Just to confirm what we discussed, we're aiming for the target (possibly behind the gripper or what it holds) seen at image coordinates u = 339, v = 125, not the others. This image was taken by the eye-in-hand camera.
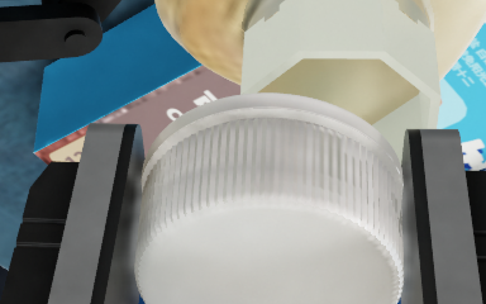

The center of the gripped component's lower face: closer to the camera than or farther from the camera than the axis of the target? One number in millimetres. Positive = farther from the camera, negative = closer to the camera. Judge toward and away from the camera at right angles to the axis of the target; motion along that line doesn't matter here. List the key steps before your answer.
Leading end at [270, 186], target at [339, 125]
Gap along the axis ≈ 14.2 mm
Pushed straight on, it lands at [273, 116]
Its miss has a component of 8.0 px closer to the camera
Scale that way ≈ 4.81 px/mm
Offset = 8.0 / 4.81 = 1.7 mm
Final answer: -1.7
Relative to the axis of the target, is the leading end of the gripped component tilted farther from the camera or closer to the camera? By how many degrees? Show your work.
If it were straight, the gripped component would be seen about 47° from end-on
It's seen about 48° from end-on
Its rear end leans 48 - 47 = 1° farther from the camera, so its leading end points closer to the camera
Final answer: Closer, 1°
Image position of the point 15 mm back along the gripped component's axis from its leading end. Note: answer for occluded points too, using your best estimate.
[267, 270]
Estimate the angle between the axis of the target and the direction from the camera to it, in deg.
44°
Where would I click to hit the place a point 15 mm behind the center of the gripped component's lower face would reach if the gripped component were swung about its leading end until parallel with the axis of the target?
[268, 269]
